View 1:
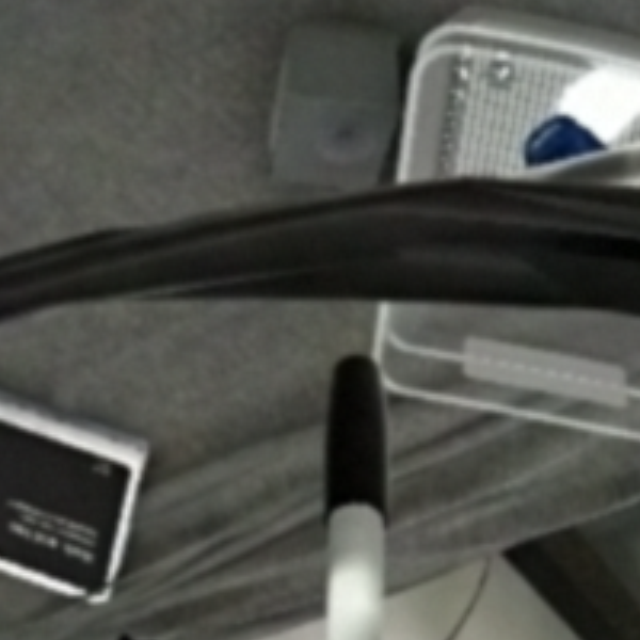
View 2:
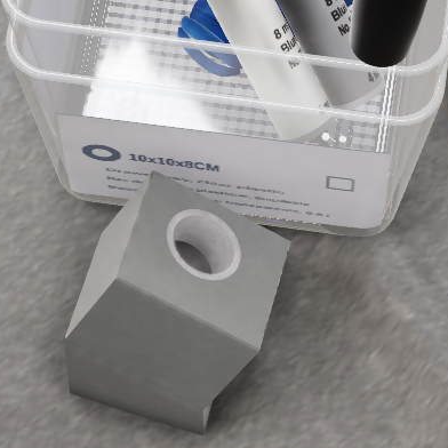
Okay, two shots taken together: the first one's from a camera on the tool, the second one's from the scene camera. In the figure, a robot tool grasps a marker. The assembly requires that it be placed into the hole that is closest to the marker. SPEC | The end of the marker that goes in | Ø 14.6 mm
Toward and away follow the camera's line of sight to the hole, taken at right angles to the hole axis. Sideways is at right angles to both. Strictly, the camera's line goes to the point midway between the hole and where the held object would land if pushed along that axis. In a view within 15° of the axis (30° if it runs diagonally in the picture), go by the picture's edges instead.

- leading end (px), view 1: (357, 371)
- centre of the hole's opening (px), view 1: (344, 144)
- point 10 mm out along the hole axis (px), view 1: (344, 167)
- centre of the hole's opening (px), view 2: (203, 244)
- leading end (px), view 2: (378, 46)
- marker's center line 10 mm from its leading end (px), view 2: (385, 16)
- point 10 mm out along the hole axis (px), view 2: (222, 222)
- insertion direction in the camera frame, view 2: [-0.44, 0.49, 0.75]
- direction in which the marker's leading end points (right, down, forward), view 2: [-0.10, 0.55, 0.83]
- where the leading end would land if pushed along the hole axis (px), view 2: (213, 237)
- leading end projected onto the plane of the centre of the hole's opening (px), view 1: (353, 149)
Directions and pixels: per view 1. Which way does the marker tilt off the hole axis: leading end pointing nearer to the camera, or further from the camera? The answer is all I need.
further
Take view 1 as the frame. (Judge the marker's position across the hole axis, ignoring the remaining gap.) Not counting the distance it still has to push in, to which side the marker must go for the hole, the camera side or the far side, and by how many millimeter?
To the camera side, 2.3 mm.
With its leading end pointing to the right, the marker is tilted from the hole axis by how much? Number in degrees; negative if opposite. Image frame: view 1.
1
